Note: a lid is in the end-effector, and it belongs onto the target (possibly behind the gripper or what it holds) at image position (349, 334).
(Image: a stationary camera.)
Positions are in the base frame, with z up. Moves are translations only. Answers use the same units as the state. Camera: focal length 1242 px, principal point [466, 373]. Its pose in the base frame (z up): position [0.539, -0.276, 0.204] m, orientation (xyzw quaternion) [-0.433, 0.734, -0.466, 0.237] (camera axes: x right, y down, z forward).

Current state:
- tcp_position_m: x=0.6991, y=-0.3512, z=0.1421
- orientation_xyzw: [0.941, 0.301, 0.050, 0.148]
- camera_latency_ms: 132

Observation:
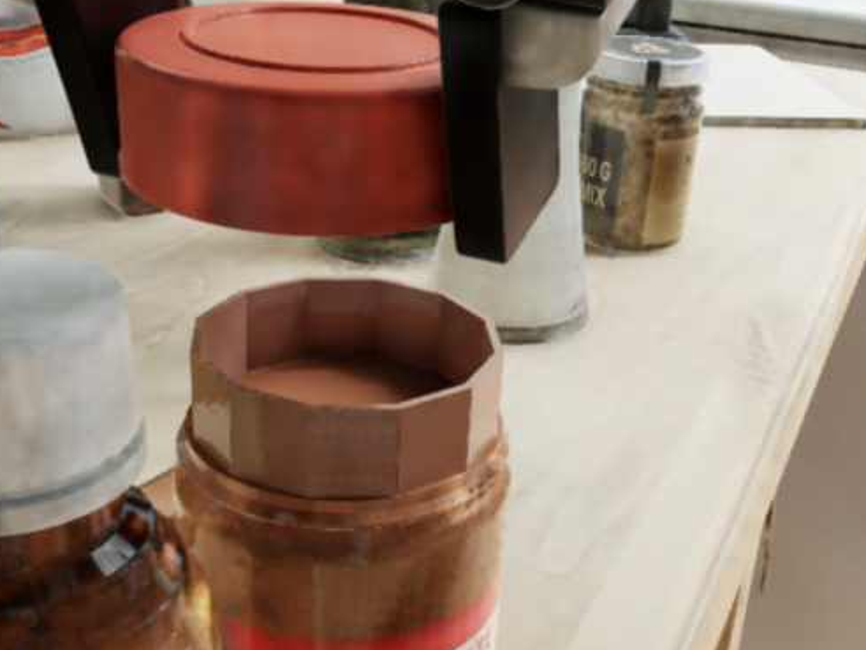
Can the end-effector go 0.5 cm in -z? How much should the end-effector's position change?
x=0.0000, y=0.0000, z=-0.0050
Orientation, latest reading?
[0.941, 0.301, 0.050, 0.148]
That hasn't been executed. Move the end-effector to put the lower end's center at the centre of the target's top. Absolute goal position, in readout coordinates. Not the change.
x=0.6992, y=-0.3567, z=0.1141
